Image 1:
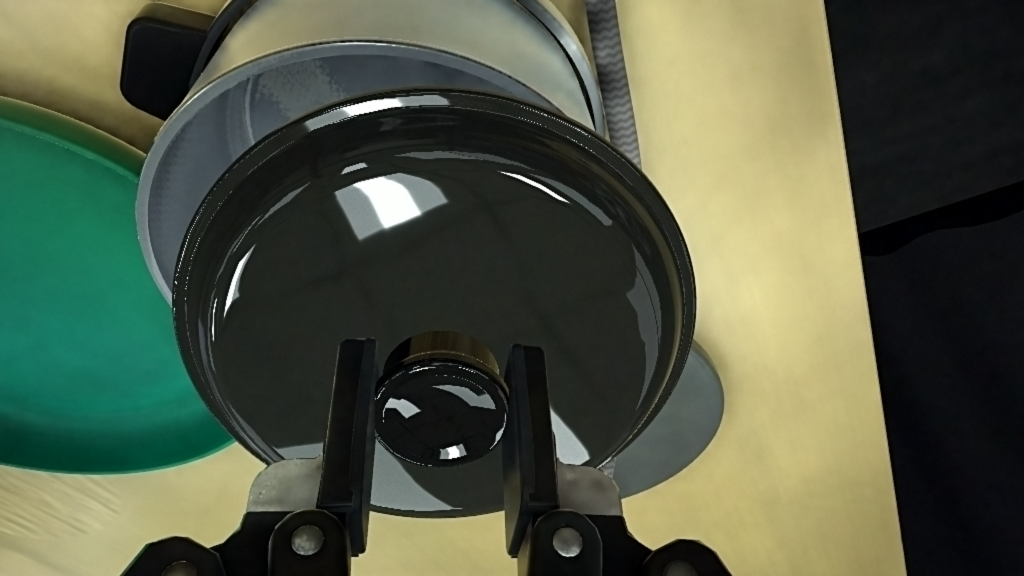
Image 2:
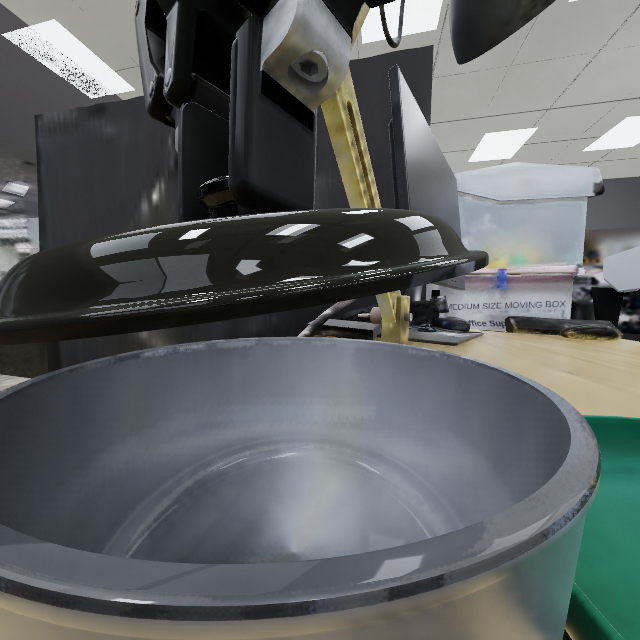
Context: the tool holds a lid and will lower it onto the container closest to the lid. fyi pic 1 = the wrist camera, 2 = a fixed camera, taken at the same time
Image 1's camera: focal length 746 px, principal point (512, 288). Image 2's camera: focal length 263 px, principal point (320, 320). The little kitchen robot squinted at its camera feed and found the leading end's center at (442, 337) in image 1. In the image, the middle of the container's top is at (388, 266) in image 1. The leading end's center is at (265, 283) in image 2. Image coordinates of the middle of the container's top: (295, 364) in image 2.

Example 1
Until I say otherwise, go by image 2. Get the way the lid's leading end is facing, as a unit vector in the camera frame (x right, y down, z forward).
[0.13, 0.97, 0.21]

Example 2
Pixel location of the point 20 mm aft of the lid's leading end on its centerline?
(254, 218)

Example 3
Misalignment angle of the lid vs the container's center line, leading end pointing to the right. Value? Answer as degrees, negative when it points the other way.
9

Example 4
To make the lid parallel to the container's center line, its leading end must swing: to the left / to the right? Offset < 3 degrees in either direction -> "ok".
left

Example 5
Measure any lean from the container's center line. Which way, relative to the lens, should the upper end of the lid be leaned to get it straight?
Away from the lens

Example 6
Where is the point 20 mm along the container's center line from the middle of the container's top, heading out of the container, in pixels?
(295, 296)

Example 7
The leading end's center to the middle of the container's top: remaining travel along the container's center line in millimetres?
24.1 mm

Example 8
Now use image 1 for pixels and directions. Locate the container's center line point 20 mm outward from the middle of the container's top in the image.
(382, 322)

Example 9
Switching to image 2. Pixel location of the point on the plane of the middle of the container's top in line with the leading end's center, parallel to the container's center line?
(265, 357)

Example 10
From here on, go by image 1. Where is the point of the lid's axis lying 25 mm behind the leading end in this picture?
(440, 408)

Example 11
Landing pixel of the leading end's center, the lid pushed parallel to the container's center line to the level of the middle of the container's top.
(444, 268)

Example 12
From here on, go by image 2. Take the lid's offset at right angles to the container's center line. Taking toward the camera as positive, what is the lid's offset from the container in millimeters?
-11.2 mm

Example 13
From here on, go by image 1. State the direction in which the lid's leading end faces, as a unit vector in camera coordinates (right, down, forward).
[-0.07, -0.54, 0.84]

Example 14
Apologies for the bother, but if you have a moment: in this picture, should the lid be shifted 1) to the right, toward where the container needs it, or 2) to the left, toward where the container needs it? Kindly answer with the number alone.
2

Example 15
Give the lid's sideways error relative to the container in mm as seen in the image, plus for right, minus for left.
+14.5 mm
